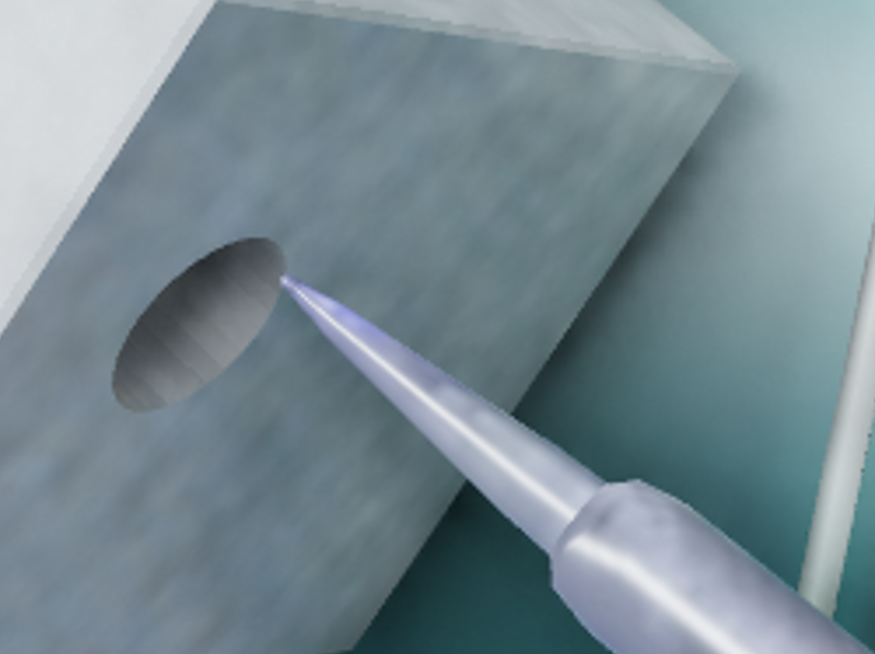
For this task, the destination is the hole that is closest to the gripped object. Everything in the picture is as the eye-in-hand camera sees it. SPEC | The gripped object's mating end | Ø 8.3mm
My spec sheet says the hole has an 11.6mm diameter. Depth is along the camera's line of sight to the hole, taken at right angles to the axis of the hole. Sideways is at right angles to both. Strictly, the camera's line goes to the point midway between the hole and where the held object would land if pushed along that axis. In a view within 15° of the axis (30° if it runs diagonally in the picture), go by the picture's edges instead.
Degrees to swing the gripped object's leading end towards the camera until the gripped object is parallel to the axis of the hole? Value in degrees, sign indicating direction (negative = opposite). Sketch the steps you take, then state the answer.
If it were straight, the gripped object would be seen about 63° from end-on
It's seen about 74° from end-on
Its tail end leans 74 - 63 = 11° away from the camera, so its leading end points towards the camera
So: -11
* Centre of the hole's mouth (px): (200, 325)
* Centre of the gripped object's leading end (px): (283, 278)
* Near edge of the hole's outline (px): (161, 290)
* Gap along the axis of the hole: 1.9 mm
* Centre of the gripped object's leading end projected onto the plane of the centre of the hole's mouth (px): (260, 257)
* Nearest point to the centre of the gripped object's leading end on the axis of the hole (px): (224, 346)
